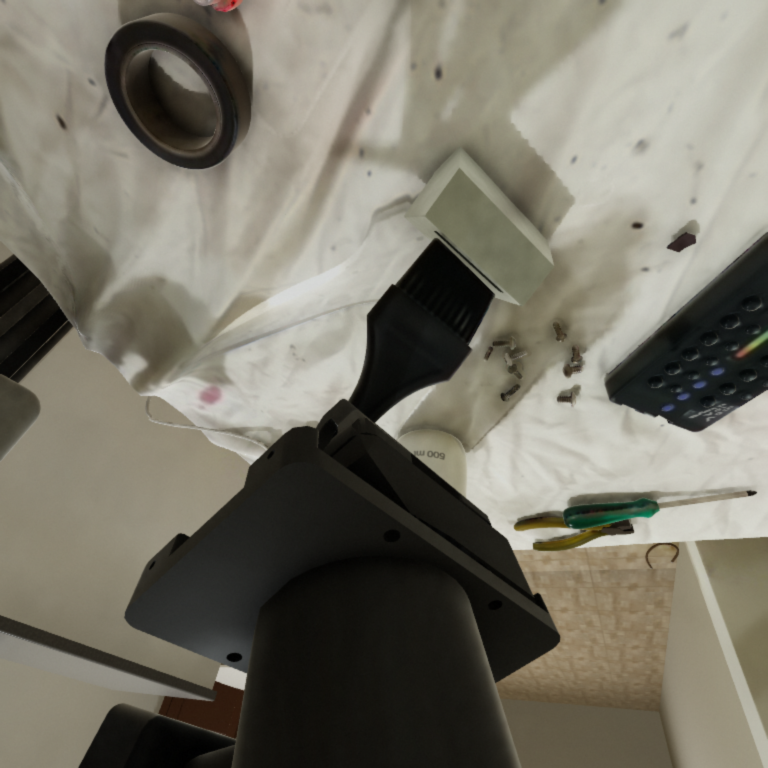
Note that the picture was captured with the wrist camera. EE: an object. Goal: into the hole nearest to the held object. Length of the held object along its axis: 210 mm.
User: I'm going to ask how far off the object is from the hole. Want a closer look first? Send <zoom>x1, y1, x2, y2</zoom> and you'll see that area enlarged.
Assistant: <zoom>260, 160, 570, 470</zoom>
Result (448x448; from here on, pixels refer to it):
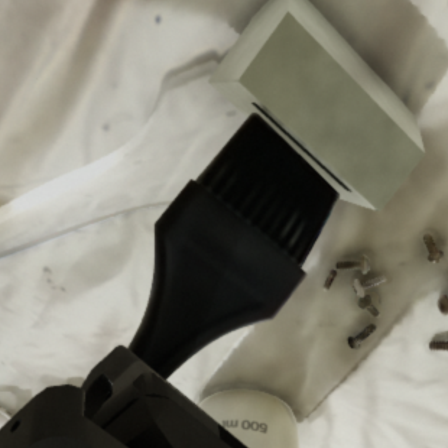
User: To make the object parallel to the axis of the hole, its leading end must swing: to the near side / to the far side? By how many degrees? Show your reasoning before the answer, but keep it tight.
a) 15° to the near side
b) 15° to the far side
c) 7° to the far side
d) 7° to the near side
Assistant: If it were straight, the object would be seen about 79° from end-on
It's seen about 72° from end-on
Its back end leans 79 - 72 = 7° to the near side, so its leading end points to the far side
Answer: d
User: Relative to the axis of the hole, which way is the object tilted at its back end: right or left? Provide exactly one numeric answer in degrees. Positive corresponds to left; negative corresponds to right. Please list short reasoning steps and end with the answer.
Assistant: Leading end at (299, 154)
50 mm back along its center line: (206, 281)
If it were straight, that would be at (205, 280)
The difference has a component of 1.3 px right
At about 3.09 px/mm, that's 1.3 / 3.09 = 0.4 mm
Its back end leans asin(0.4 / 50) = 0° that way
Answer: 0
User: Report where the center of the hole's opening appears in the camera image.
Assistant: (303, 149)
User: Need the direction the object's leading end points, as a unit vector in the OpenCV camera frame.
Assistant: [0.59, -0.81, 0.00]
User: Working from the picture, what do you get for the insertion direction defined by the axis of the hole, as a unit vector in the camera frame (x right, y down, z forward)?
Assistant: [0.60, -0.79, -0.12]
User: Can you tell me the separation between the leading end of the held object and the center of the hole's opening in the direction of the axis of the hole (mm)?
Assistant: 2.0
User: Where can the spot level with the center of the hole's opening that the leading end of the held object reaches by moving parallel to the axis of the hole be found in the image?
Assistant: (303, 149)
